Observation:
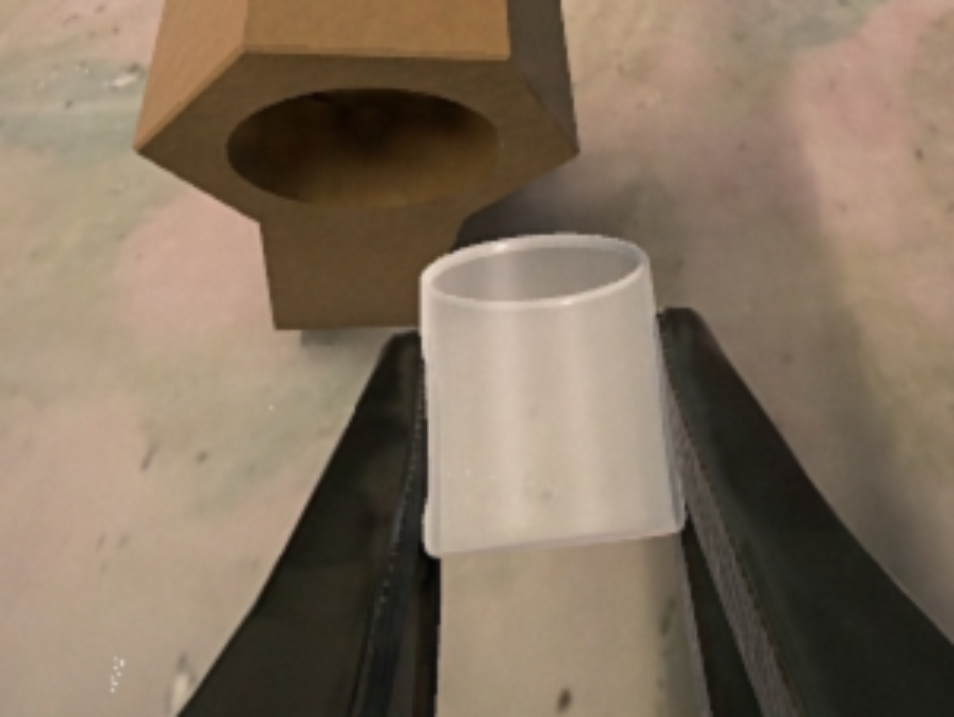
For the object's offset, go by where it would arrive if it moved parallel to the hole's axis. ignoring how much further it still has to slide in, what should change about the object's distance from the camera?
make it closer
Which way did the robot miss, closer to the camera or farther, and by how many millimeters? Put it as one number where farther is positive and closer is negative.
+4 mm
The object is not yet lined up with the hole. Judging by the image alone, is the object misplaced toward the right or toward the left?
Toward the right
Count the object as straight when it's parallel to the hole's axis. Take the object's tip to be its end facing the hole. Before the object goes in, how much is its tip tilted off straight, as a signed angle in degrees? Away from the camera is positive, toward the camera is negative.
-2°
